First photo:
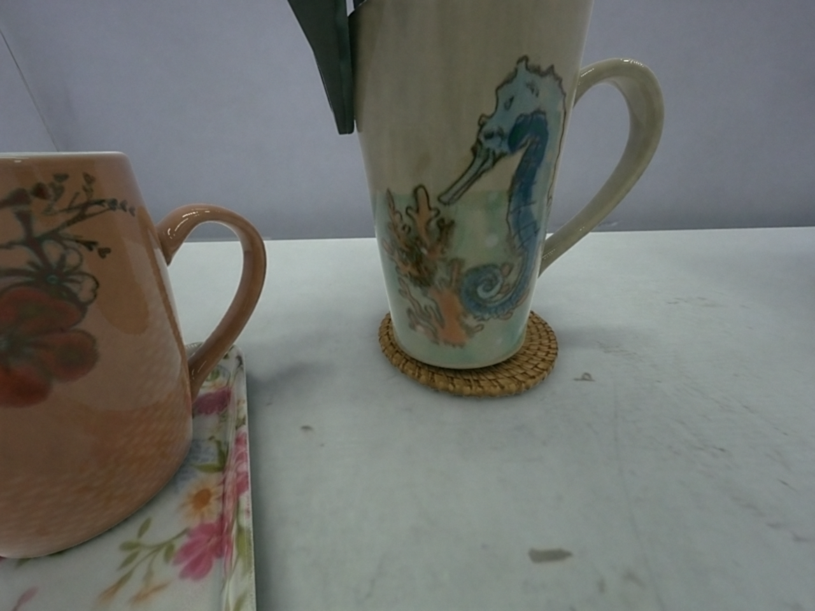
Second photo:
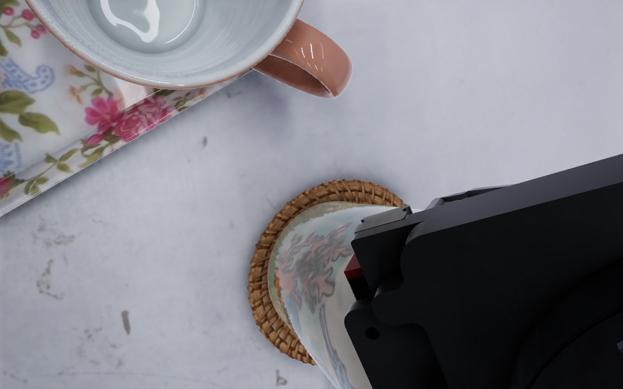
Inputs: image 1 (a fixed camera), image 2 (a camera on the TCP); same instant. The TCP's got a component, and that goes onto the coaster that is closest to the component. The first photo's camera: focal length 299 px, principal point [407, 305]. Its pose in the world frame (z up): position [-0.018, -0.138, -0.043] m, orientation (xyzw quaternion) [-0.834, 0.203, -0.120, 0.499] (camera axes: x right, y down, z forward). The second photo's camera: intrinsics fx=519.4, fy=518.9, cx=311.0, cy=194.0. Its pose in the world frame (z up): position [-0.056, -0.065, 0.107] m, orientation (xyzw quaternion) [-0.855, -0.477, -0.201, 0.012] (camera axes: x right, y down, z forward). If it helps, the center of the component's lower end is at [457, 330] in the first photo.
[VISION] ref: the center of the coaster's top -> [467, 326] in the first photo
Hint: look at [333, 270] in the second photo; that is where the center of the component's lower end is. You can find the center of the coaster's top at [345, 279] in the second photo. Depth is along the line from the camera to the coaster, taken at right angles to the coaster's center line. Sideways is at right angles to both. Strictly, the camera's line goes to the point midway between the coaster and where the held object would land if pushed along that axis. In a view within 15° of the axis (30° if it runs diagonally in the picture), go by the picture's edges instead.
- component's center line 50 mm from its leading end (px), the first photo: [457, 248]
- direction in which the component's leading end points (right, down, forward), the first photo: [0.07, 0.90, 0.44]
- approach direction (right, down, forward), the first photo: [0.00, 0.88, 0.47]
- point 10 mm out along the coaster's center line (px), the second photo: [352, 285]
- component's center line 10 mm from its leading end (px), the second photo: [341, 274]
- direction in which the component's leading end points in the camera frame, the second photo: [-0.39, -0.10, 0.91]
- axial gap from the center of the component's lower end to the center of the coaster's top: 3.0 mm
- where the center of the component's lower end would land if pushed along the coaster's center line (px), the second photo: [330, 268]
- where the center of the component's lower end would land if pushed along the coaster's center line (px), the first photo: [456, 334]
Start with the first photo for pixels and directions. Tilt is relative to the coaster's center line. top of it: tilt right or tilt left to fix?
right
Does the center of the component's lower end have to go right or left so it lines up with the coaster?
right
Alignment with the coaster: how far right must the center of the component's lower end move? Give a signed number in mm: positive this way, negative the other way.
+5.8
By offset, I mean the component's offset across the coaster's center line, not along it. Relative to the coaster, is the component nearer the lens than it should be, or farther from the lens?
Nearer
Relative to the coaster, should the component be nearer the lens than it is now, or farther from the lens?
Farther
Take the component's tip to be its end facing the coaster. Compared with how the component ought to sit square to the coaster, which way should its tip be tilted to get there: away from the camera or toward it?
Away from the camera
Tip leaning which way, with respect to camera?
Toward the camera.
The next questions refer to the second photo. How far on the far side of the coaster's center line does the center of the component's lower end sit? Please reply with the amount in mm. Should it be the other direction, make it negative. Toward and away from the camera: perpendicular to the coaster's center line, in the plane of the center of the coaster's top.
-11.4
